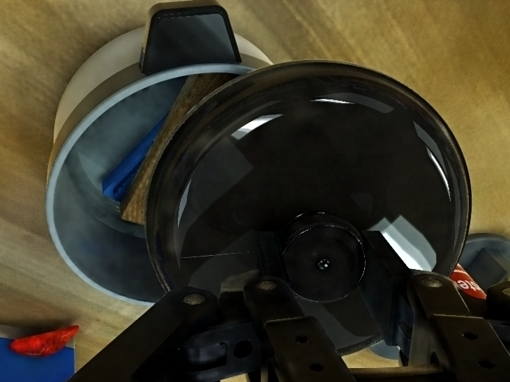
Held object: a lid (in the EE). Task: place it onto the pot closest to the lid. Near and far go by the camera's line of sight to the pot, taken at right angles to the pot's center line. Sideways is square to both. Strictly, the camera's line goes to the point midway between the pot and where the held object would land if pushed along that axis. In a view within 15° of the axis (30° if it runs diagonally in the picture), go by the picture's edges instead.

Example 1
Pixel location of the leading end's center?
[306, 224]
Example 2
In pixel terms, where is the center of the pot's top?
[204, 207]
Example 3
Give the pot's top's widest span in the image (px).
301 px
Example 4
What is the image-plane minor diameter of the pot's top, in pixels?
232 px
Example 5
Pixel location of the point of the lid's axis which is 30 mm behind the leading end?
[320, 261]
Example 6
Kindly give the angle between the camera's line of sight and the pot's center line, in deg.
40°
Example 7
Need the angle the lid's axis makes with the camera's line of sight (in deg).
26°
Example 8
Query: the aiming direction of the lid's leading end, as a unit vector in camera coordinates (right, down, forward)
[-0.03, -0.37, 0.93]
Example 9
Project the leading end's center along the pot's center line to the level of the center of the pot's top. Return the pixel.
[282, 183]
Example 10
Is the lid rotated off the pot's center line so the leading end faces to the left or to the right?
Right
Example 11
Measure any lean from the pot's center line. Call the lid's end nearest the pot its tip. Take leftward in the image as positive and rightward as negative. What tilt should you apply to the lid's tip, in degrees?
7°
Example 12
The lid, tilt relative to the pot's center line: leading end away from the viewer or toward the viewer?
Away
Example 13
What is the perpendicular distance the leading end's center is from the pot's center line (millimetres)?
35.2 mm
